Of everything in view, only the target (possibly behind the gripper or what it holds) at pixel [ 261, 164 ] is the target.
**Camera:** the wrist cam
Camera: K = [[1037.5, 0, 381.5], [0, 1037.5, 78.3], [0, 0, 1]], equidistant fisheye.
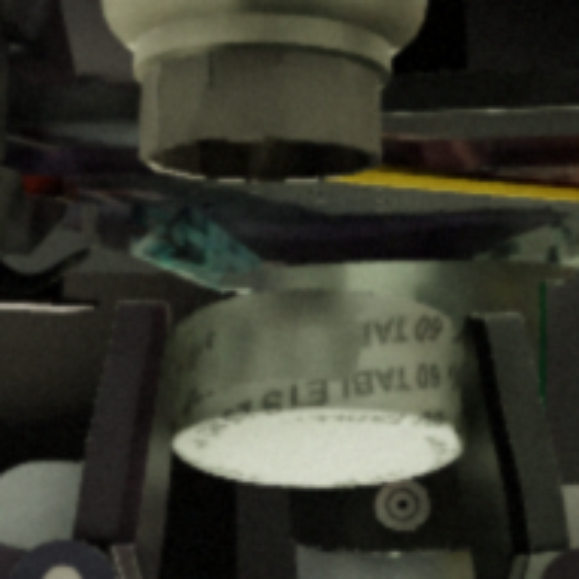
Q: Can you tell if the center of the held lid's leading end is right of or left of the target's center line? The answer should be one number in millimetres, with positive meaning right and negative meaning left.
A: 7.8

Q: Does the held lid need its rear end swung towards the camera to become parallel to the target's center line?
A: no

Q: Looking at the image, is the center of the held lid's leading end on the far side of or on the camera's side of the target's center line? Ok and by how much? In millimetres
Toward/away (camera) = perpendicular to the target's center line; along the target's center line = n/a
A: Hard to tell from this view: probably between 5.0 mm to the camera's side and 6.0 mm to the far side. I'd look again from closer, or from another side.

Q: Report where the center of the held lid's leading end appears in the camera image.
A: [317, 348]

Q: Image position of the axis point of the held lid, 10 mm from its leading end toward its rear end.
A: [318, 418]

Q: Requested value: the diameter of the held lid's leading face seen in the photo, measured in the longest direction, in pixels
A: 290

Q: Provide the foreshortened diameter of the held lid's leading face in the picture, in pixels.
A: 106

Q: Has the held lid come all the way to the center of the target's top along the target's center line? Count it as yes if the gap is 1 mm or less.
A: no

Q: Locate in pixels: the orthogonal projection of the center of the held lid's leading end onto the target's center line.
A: [260, 348]

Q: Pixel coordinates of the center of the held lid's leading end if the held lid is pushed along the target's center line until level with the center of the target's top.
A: [317, 164]
